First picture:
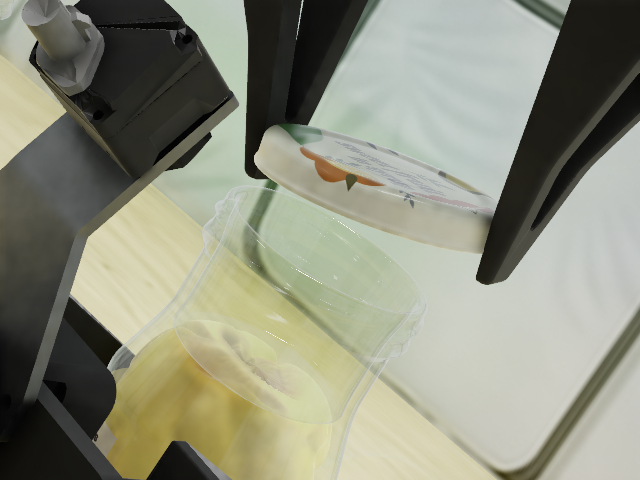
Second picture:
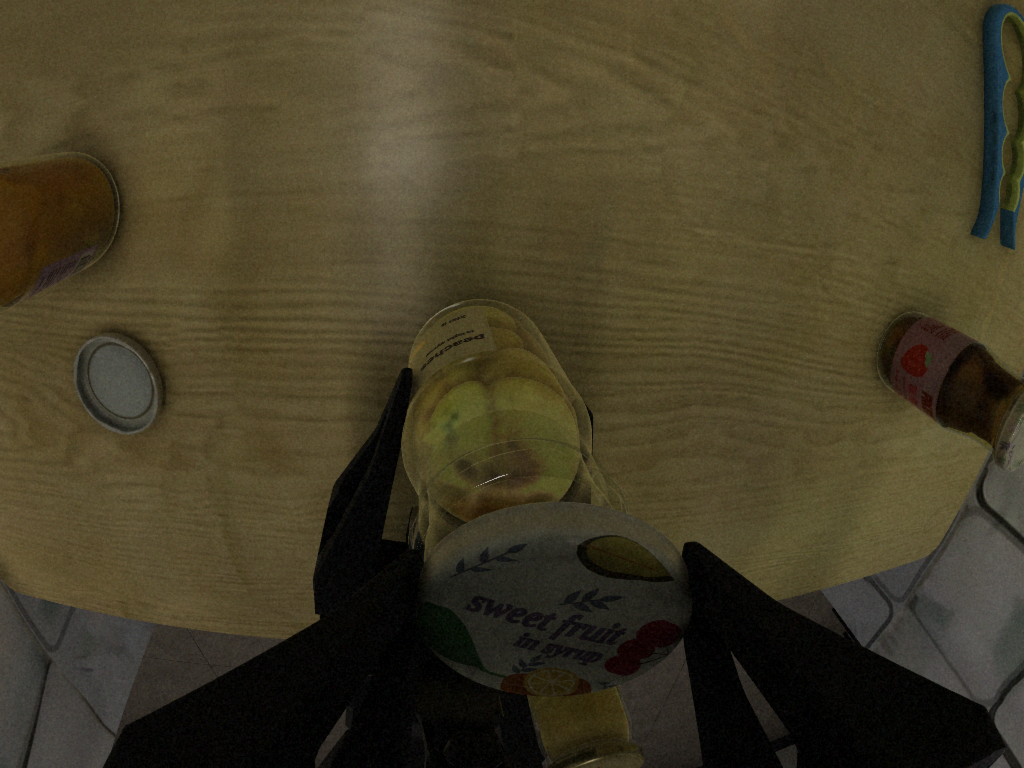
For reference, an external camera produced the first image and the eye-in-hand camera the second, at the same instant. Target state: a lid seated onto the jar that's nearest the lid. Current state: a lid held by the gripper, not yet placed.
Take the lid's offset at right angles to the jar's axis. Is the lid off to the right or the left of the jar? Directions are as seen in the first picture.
It's off to the right.

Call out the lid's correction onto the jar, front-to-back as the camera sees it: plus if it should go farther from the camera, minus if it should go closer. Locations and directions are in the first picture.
+0.7 mm

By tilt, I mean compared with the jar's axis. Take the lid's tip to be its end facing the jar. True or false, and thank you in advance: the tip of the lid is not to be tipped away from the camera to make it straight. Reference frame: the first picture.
False

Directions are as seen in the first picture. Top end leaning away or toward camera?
away

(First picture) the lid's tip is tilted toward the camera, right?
yes

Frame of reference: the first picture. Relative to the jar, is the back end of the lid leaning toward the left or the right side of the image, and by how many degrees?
Toward the left side, 11.2 degrees

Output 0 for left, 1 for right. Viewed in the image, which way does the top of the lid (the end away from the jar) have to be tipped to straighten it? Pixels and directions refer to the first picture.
1

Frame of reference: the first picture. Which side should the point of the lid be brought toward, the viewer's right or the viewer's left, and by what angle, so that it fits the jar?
The viewer's left, 11.2°
